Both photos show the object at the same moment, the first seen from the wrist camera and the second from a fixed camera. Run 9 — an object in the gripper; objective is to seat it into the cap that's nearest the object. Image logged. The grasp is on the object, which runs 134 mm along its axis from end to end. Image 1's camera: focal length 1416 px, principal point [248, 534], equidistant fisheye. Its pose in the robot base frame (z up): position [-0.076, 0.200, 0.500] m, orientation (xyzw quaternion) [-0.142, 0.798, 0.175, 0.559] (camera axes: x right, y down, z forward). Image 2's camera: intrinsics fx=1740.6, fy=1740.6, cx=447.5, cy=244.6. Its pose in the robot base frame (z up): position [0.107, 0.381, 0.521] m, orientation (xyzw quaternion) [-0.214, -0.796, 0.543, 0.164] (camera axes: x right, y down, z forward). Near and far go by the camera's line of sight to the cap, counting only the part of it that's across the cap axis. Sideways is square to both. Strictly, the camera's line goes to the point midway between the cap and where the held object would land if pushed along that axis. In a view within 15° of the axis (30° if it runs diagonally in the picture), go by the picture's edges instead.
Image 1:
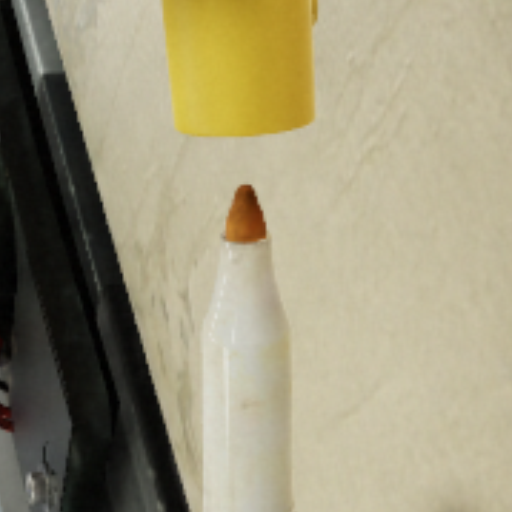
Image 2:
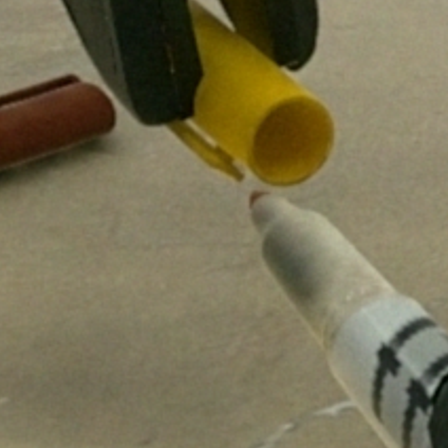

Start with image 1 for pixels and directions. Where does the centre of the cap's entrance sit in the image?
[245, 122]
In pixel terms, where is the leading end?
[245, 185]
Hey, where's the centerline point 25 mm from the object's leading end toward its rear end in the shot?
[248, 444]
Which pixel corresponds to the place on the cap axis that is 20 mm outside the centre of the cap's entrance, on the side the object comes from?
[263, 363]
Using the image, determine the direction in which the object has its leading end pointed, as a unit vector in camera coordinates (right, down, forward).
[-0.01, -0.83, -0.55]
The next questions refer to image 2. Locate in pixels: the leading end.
[255, 195]
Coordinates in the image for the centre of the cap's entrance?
[291, 142]
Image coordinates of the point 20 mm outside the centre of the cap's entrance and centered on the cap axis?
[379, 216]
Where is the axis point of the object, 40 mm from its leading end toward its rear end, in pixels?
[407, 375]
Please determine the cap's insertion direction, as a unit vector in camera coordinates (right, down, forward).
[-0.51, -0.42, 0.75]
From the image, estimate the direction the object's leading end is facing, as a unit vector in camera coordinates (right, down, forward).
[-0.42, -0.41, 0.81]
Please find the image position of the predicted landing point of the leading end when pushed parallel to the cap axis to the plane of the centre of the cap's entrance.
[227, 169]
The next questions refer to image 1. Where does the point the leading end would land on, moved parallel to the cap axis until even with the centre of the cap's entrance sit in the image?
[239, 104]
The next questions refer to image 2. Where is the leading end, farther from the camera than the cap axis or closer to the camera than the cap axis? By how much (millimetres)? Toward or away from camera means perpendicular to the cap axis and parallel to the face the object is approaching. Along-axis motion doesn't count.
closer, 4 mm
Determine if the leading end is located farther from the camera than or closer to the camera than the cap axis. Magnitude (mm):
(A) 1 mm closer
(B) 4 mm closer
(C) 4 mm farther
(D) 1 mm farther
B
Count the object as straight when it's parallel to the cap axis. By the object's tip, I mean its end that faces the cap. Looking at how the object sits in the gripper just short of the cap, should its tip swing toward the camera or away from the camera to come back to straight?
Its tip should swing 6° toward the camera.
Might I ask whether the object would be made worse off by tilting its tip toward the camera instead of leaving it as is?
No
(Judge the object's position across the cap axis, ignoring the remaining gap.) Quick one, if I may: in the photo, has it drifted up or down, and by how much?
Down, 7 mm
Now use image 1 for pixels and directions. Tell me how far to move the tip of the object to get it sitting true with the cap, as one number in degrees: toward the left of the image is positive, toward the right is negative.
3°
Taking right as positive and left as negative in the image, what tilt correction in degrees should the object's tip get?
-3°
